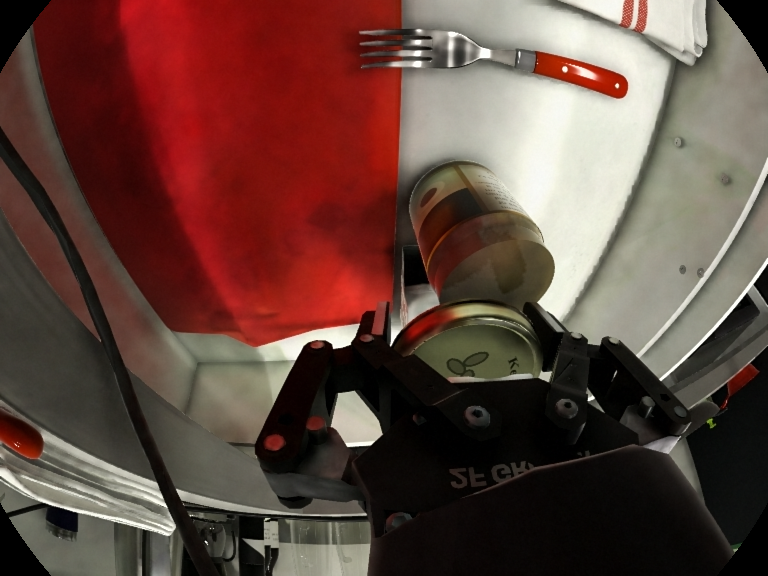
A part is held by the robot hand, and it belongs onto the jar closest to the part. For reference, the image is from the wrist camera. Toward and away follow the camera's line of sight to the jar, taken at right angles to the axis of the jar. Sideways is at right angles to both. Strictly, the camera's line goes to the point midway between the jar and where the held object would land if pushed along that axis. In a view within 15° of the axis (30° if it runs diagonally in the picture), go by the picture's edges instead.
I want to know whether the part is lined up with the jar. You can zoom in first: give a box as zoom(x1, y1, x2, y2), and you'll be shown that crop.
zoom(240, 130, 640, 530)
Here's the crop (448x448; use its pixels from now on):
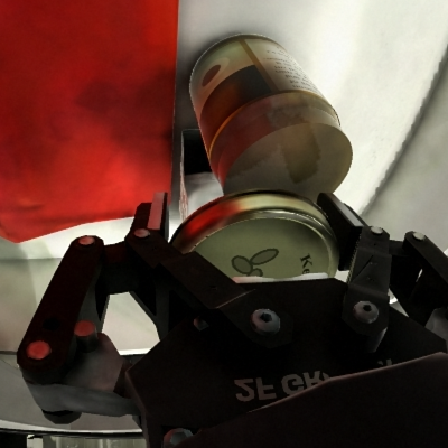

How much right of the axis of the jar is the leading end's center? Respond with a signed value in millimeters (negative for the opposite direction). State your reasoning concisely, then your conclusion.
Leading end at [251, 262], jar at [290, 178]
Gap along the axis ≈ 33.6 mm
Pushed straight on, it lands at [234, 202]
Its miss has a component of 61.1 px left
Scale that way ≈ 2.06 px/mm
Offset = 61.1 / 2.06 = 29.7 mm
So: -29.7

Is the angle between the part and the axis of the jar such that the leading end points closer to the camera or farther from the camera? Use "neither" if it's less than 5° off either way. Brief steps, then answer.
Leading end at [251, 262]
10 mm back along its center line: [255, 278]
If it were straight, that would be at [257, 282]
The difference has a component of 3.1 px closer to the camera
At about 0.94 px/mm, that's 3.1 / 0.94 = 3.3 mm
Its rear end leans asin(3.3 / 10) = 19° that way, so its leading end points farther from the camera
So: farther

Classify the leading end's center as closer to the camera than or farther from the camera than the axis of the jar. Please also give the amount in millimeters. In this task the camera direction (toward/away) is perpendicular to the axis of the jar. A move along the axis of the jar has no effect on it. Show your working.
Leading end at [251, 262], jar at [290, 178]
Gap along the axis ≈ 33.6 mm
Pushed straight on, it lands at [234, 202]
Its miss has a component of 1.5 px farther from the camera
Scale that way ≈ 1.24 px/mm
Offset = 1.5 / 1.24 = 1.2 mm
So: farther, 1.2 mm
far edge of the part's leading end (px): [272, 309]
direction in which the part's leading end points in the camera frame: [0.04, -0.49, 0.87]
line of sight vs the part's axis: 45°
